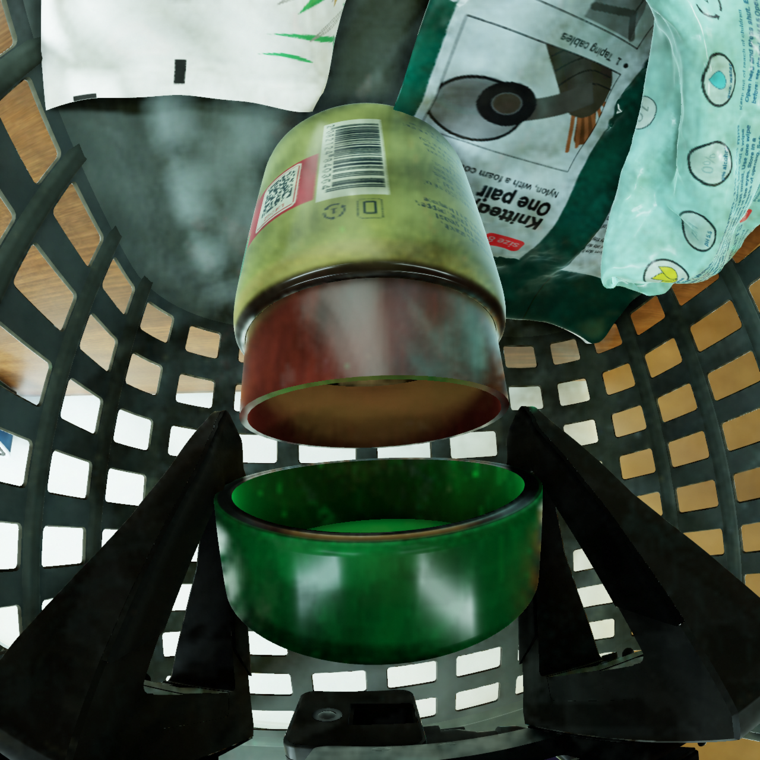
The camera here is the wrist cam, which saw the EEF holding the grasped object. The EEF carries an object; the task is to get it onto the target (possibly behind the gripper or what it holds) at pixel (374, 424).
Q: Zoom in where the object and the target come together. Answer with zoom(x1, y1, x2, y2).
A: zoom(150, 100, 620, 570)
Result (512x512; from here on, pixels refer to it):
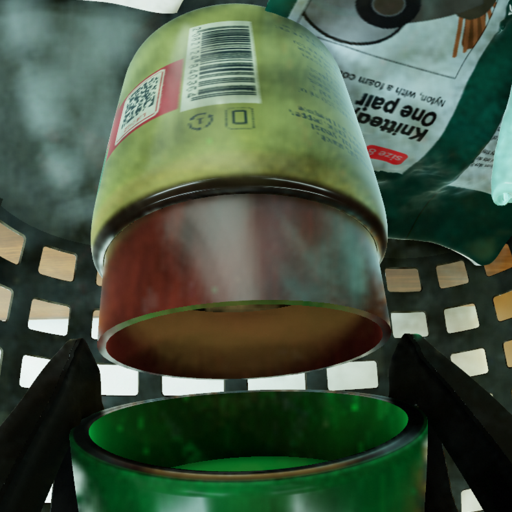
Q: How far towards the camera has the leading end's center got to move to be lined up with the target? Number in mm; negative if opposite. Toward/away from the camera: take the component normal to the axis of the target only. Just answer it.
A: -2.4
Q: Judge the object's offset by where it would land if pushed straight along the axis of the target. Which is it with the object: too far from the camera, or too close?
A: Too close to the camera, 2.4 mm.
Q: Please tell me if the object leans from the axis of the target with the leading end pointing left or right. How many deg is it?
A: 0°
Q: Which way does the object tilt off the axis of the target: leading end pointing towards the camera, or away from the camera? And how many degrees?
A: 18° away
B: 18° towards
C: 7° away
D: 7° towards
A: B
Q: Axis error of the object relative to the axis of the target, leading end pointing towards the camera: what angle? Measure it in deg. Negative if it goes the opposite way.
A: 18
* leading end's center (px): (248, 417)
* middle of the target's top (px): (244, 353)
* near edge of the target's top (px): (242, 299)
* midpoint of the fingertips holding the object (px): (245, 360)
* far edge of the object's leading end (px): (247, 390)
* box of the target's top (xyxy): [96, 299, 390, 380]
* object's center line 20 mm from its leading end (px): (252, 510)
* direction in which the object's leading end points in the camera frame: [-0.04, -1.00, 0.05]
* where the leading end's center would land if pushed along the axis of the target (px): (244, 350)
